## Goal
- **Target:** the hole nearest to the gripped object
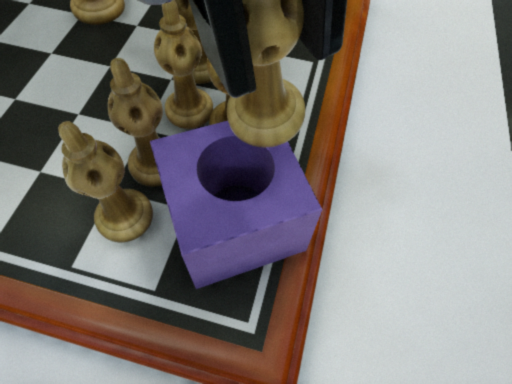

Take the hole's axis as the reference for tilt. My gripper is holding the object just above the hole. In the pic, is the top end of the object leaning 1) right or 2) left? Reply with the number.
2
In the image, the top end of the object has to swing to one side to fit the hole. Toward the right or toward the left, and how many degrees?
Toward the right, 5°
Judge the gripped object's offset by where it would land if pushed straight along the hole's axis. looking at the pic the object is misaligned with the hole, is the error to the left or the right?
to the right
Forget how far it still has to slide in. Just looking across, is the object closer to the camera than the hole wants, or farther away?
farther away
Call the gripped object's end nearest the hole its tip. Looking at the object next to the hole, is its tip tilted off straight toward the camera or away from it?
Its tip is tilted off away from the camera.
